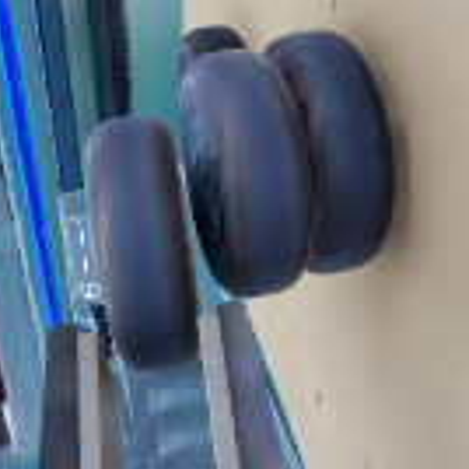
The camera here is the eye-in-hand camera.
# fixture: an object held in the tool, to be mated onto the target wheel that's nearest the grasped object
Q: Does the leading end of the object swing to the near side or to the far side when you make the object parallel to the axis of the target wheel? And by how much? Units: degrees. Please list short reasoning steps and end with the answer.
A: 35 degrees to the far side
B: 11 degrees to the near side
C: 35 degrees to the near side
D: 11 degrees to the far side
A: If it were straight, the object would be seen about 80° from end-on
It's seen about 91° from end-on
Its tail end leans 91 - 80 = 11° to the far side, so its leading end points to the near side
Answer: D
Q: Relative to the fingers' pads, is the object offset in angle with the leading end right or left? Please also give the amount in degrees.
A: right, 90 degrees
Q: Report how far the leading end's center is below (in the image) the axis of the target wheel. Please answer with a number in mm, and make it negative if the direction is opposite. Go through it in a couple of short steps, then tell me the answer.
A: Leading end at [189, 237], target wheel at [200, 181]
Gap along the axis ≈ 4.4 mm
Pushed straight on, it lands at [214, 233]
Its miss has a component of 53.5 px toward the bottom of the picture
Scale that way ≈ 5.74 px/mm
Offset = 53.5 / 5.74 = 9.3 mm
Answer: 9.3
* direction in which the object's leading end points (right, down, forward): [0.99, -0.15, -0.01]
